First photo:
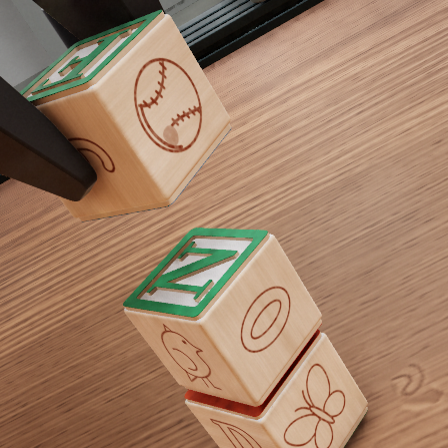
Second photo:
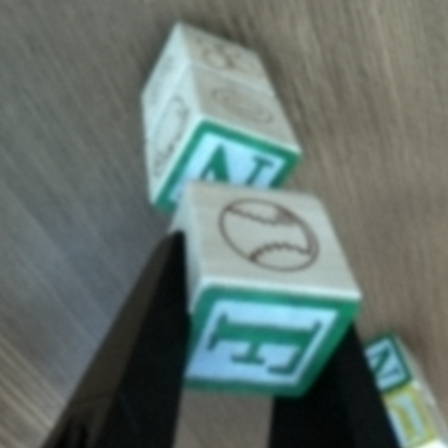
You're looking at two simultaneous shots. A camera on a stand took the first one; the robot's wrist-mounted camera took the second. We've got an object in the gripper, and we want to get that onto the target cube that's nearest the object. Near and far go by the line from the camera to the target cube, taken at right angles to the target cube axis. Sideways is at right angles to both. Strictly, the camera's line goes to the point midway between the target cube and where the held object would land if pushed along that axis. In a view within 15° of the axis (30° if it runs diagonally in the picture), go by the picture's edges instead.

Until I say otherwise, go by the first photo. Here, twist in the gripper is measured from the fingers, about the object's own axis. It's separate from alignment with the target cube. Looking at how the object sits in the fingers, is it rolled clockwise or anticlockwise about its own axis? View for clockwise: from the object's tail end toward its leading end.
anticlockwise
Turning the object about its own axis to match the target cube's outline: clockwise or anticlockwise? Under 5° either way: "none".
clockwise
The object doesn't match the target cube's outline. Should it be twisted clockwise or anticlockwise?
clockwise
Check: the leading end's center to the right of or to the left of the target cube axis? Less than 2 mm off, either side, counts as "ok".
right
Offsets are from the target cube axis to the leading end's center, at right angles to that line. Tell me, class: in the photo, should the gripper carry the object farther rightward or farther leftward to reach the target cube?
It should carry it farther leftward.
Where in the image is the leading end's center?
(156, 174)
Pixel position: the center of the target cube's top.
(194, 268)
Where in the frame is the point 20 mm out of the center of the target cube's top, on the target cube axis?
(149, 203)
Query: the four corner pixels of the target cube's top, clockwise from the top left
(192, 226), (270, 229), (195, 318), (120, 305)
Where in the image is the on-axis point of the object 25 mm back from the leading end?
(93, 79)
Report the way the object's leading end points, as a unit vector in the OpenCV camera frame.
[0.47, 0.75, 0.46]
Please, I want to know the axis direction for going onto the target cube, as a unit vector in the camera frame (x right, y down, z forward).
[0.46, 0.75, 0.47]
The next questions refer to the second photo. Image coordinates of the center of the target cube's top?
(225, 181)
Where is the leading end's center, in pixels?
(233, 236)
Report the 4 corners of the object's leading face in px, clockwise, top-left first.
(186, 175), (318, 194), (272, 286), (154, 274)
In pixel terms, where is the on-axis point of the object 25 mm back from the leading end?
(254, 327)
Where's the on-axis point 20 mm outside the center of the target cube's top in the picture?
(239, 234)
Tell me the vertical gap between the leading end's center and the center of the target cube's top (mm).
24.9 mm
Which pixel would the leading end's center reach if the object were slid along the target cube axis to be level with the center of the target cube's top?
(216, 169)
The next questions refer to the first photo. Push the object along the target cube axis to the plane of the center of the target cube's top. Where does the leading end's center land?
(211, 257)
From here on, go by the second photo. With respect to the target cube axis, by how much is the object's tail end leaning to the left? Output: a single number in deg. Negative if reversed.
0.6
